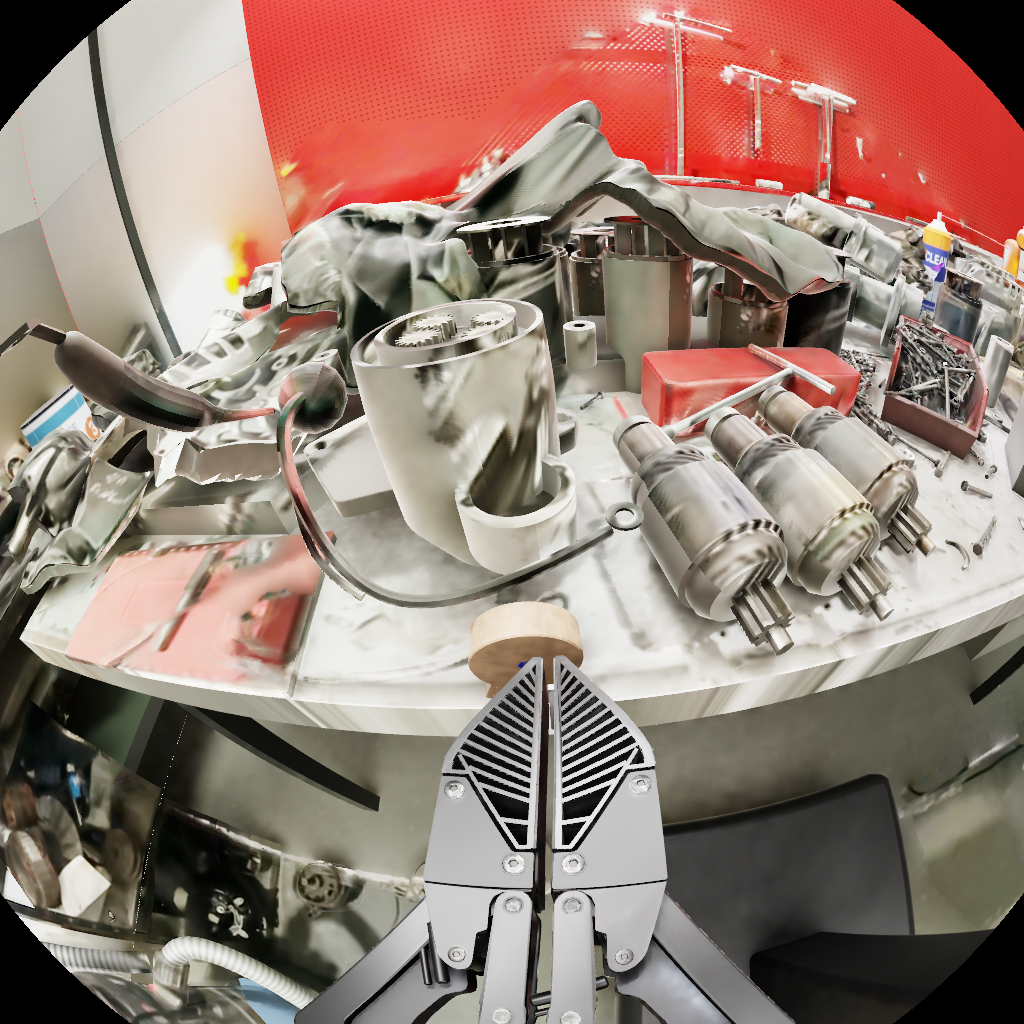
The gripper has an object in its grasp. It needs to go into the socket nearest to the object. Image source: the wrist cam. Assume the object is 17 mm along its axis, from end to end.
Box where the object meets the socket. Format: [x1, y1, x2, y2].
[500, 630, 600, 730]
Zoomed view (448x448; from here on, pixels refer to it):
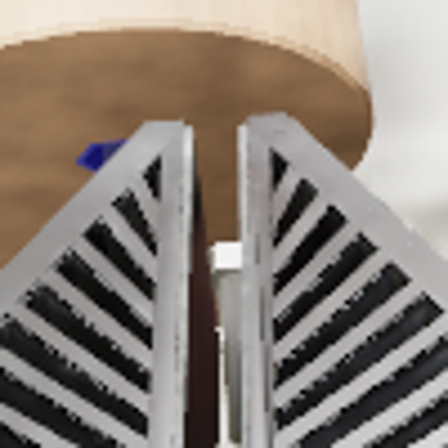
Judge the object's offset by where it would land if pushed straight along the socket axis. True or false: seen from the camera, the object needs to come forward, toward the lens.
False
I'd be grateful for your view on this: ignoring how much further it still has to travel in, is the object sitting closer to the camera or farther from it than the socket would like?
closer
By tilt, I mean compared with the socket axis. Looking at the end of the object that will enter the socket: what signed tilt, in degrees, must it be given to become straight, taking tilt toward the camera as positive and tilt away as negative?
11°
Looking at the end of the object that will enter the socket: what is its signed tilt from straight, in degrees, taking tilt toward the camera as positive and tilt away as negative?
-11°
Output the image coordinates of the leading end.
[232, 259]
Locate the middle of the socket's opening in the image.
[117, 158]
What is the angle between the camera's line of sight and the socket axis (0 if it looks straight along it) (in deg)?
62 degrees
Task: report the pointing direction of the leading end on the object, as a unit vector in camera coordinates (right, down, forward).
[-0.01, -0.52, 0.85]
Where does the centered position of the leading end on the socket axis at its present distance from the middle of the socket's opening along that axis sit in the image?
[125, 283]
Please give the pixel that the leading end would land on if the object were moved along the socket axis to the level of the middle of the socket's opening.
[220, 132]
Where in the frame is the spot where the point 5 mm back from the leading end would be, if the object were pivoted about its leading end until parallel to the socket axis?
[237, 315]
